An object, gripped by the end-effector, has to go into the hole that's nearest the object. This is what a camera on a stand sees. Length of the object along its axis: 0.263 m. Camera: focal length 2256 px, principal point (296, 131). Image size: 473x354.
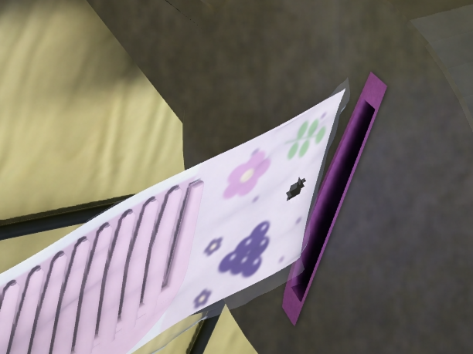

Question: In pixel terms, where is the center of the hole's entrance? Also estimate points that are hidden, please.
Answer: (328, 200)
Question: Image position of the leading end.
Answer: (325, 175)
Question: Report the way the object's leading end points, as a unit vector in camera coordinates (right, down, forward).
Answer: [0.68, -0.38, 0.63]
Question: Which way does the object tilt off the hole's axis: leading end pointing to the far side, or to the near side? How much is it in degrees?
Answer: far side, 1 degree
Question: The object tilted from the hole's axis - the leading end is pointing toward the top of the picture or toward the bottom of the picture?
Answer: up
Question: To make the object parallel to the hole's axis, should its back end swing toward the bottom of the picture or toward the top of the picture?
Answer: up
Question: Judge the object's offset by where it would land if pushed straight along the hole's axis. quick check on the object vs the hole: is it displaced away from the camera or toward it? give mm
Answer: toward the camera, 6.0 mm
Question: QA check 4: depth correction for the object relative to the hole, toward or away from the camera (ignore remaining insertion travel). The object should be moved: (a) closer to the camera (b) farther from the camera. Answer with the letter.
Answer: b
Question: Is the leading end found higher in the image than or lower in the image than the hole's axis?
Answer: higher
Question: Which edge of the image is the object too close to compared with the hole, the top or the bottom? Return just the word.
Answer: top
